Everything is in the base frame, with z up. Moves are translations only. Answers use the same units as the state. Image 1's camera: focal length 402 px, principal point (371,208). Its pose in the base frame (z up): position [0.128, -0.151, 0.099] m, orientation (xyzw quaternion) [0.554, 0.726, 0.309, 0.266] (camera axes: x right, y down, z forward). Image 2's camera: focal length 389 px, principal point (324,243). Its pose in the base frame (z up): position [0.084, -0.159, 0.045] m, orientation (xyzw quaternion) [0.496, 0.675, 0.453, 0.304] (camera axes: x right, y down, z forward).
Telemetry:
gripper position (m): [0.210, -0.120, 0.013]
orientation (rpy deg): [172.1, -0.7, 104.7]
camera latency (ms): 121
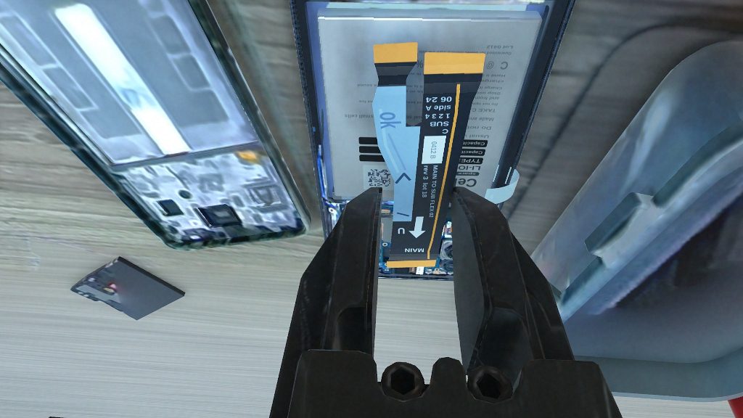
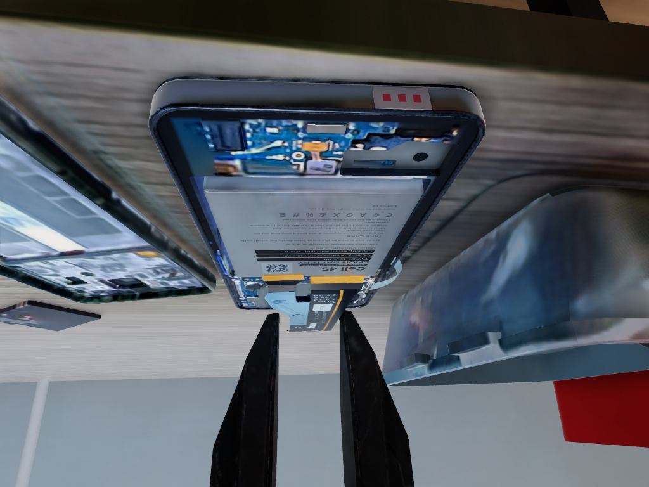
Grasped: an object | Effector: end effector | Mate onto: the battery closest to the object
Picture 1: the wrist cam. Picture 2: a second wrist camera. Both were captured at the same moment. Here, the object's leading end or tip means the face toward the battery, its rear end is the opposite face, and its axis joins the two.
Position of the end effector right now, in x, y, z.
[0.210, -0.120, 0.013]
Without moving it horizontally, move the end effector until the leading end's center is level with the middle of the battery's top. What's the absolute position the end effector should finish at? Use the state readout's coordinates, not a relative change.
[0.210, -0.120, -0.009]
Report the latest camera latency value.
121 ms
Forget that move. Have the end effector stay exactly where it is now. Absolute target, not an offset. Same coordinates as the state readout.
[0.210, -0.120, 0.013]
